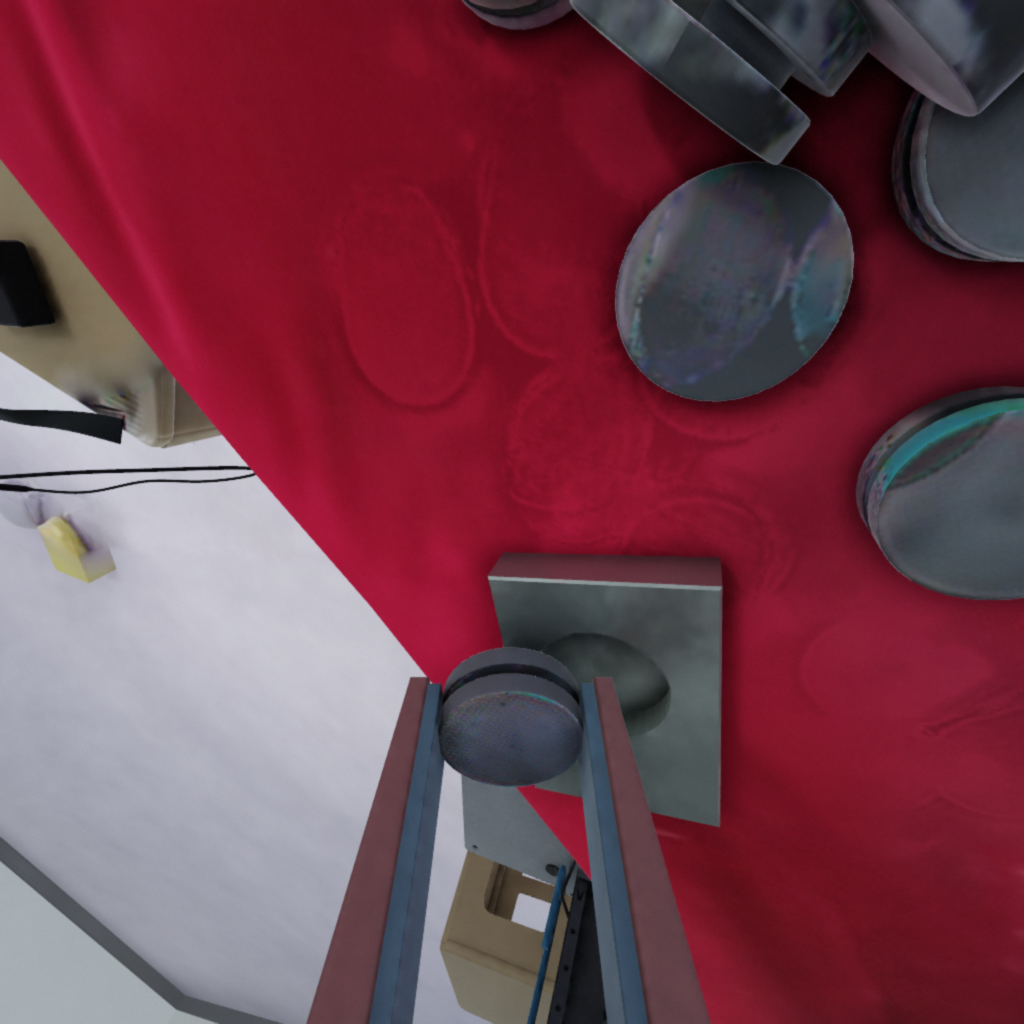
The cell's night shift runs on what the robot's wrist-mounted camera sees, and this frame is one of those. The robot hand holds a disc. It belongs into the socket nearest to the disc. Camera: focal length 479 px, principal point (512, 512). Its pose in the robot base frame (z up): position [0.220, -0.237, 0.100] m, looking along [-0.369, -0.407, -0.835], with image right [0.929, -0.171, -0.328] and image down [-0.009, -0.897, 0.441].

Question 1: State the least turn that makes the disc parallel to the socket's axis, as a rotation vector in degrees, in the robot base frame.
[-4, -18, 0]

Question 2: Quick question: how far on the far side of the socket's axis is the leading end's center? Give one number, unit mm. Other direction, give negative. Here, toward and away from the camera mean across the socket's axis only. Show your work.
Leading end at (511, 696), socket at (599, 687)
Gap along the axis ≈ 9.5 mm
Pushed straight in, it lands at (523, 668)
Its miss has a component of 10.6 px further from the camera
Scale that way ≈ 2.74 px/mm
Offset = 10.6 / 2.74 = 3.9 mm
Answer: 3.9

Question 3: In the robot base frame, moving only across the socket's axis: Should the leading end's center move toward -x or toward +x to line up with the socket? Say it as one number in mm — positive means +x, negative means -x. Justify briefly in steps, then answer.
Move to the right ≈ 19.5 mm, along [0.93, -0.36, 0.00]
Move further from the camera ≈ -3.9 mm, along [-0.36, -0.93, 0.00]
x: 19.5 × 0.93 + -3.9 × -0.36 = 19.5 mm
Answer: 19.5

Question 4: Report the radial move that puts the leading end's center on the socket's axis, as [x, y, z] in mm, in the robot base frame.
[19.6, -3.3, 0.0]

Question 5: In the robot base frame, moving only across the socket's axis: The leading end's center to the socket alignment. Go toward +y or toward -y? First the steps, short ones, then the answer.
Move to the right ≈ 19.5 mm, along [0.93, -0.36, 0.00]
Move further from the camera ≈ -3.9 mm, along [-0.36, -0.93, 0.00]
y: 19.5 × -0.36 + -3.9 × -0.93 = -3.4 mm
Answer: -y

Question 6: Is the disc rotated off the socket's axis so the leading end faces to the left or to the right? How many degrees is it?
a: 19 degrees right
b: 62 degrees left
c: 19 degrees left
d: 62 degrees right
c
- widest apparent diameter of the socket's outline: 142 px
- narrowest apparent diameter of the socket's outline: 97 px
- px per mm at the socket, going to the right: 4.2
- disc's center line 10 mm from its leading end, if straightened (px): (496, 729)
